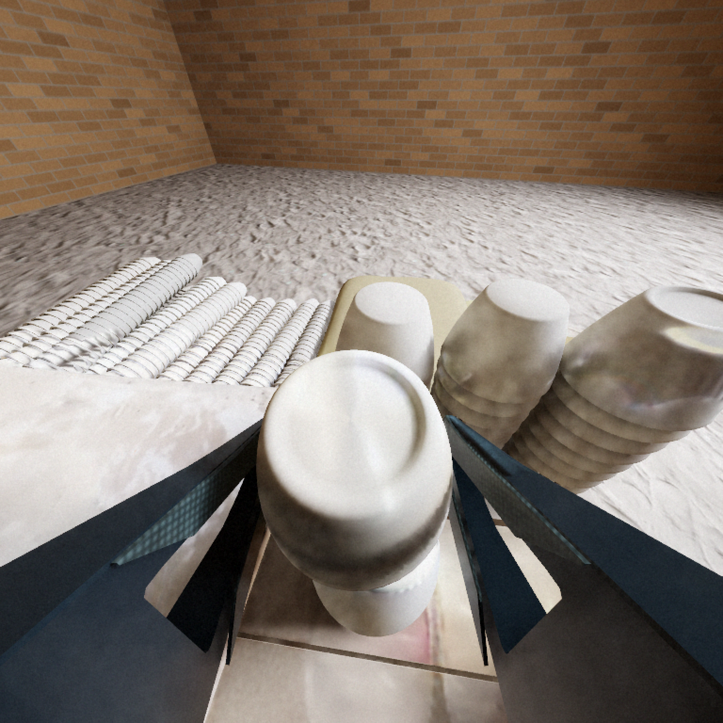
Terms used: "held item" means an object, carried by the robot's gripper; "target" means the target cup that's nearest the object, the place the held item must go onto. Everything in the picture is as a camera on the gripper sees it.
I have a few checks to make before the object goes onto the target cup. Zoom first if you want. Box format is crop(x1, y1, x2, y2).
crop(160, 340, 490, 670)
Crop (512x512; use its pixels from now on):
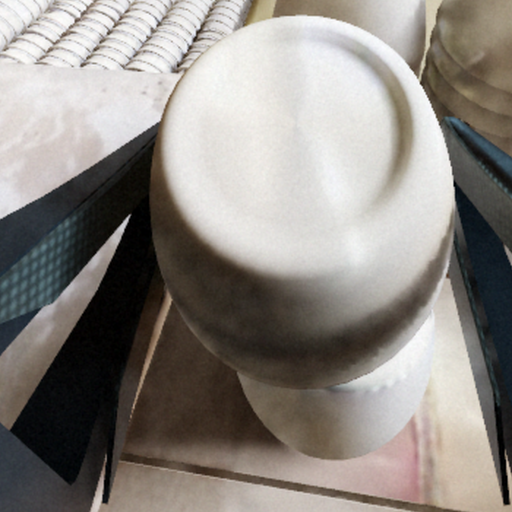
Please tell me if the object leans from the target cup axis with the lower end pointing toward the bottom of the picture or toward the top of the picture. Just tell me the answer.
up
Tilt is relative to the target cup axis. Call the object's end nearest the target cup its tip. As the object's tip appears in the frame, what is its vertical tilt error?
Tip tilted up
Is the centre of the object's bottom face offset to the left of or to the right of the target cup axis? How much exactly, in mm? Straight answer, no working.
left, 8.9 mm
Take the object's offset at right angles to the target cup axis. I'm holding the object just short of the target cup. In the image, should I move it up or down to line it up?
down
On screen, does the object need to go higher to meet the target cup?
No
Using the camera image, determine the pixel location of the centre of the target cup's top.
(339, 283)
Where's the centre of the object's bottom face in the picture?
(306, 200)
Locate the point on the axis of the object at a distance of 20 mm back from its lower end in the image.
(302, 175)
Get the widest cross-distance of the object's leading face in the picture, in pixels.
309 px
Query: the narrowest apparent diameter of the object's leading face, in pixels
286 px
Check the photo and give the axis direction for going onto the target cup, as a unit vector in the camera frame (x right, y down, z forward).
[0.00, 0.69, 0.72]
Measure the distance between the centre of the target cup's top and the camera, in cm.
12.3 cm
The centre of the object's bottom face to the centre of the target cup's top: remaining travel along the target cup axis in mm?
Hard to tell from nearly end-on: roughly 14 to 27 mm. A side view would settle it.
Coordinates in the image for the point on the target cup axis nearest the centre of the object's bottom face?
(345, 260)
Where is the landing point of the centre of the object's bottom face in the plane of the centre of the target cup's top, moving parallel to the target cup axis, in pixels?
(306, 231)
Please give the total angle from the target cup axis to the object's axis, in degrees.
6.6°
